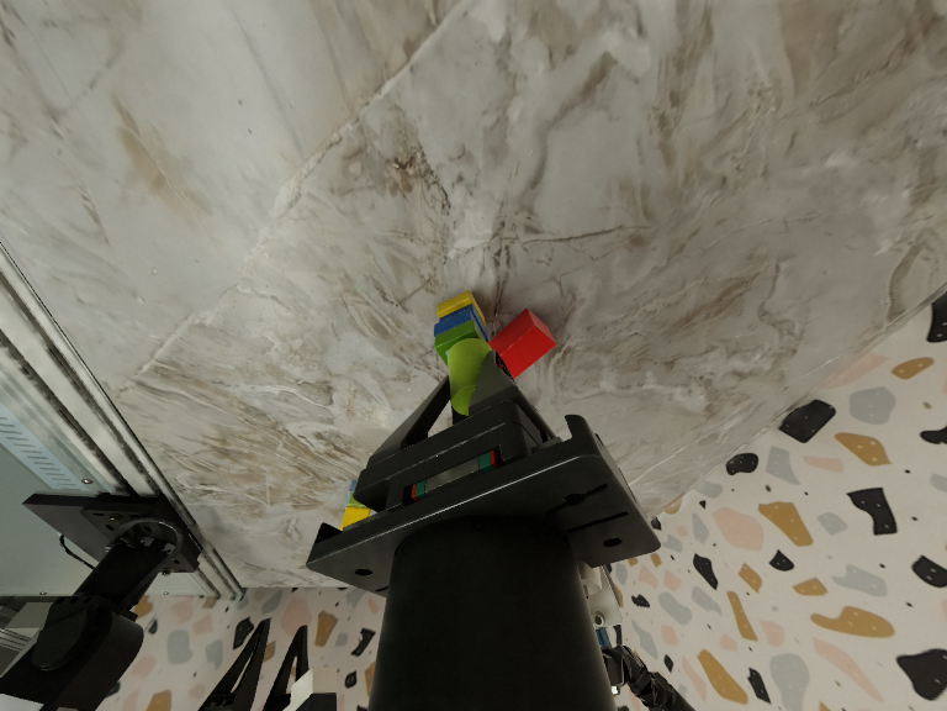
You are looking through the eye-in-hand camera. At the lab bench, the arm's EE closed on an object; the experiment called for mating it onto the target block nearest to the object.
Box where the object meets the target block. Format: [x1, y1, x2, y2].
[410, 280, 540, 410]
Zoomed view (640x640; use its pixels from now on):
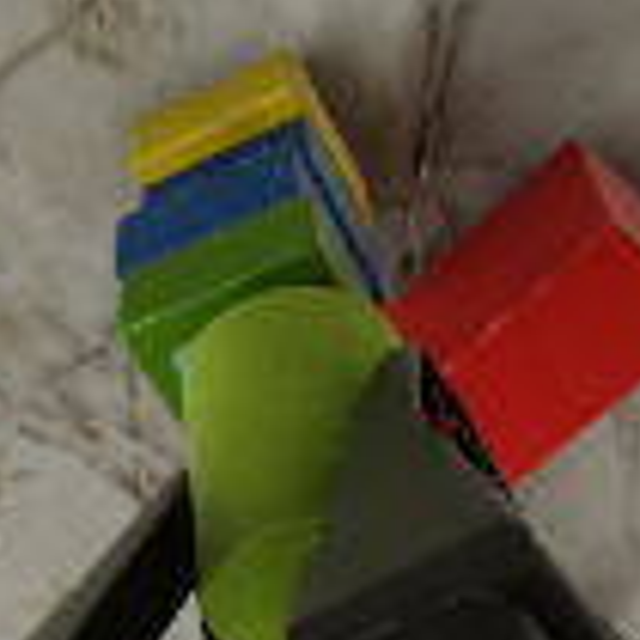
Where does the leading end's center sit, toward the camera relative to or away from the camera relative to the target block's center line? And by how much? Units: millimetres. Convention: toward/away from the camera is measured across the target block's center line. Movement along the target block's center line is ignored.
Toward, 2.2 mm
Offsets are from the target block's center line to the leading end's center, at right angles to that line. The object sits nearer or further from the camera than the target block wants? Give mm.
Nearer, 2.2 mm.
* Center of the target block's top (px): (261, 370)
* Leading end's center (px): (293, 367)
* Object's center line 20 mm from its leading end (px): (312, 482)
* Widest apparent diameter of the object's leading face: 221 px
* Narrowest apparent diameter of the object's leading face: 160 px
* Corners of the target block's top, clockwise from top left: (110, 334), (310, 243), (405, 404), (218, 482)
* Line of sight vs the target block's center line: 37°
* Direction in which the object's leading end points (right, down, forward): [-0.12, -0.68, 0.72]
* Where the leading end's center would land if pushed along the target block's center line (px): (292, 354)
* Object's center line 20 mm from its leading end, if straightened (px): (302, 470)
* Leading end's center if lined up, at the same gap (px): (262, 384)
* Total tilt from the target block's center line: 7°
